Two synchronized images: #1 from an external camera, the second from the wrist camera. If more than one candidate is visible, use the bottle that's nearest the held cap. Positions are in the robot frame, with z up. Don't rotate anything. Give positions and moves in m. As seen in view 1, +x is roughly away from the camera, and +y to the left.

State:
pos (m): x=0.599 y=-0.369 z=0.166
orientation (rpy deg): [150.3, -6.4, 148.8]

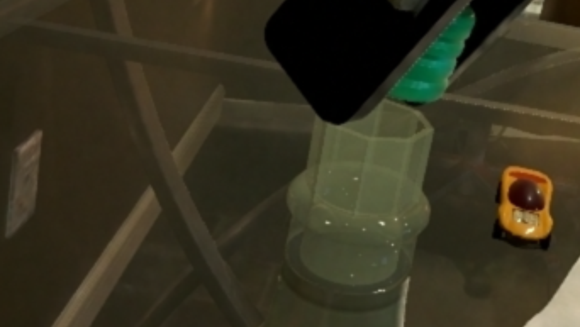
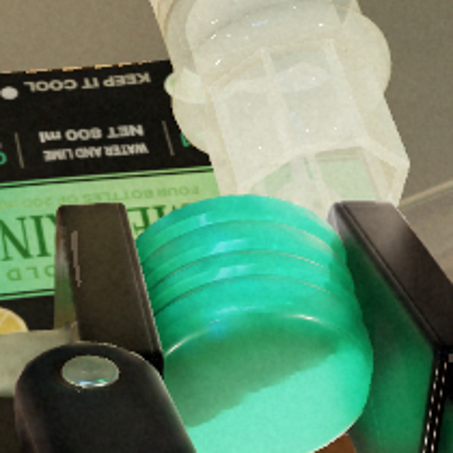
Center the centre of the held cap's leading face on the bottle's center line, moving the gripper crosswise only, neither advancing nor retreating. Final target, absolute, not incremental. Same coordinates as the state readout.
x=0.587 y=-0.370 z=0.166

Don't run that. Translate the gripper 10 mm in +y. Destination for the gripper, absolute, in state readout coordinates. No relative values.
x=0.599 y=-0.359 z=0.166
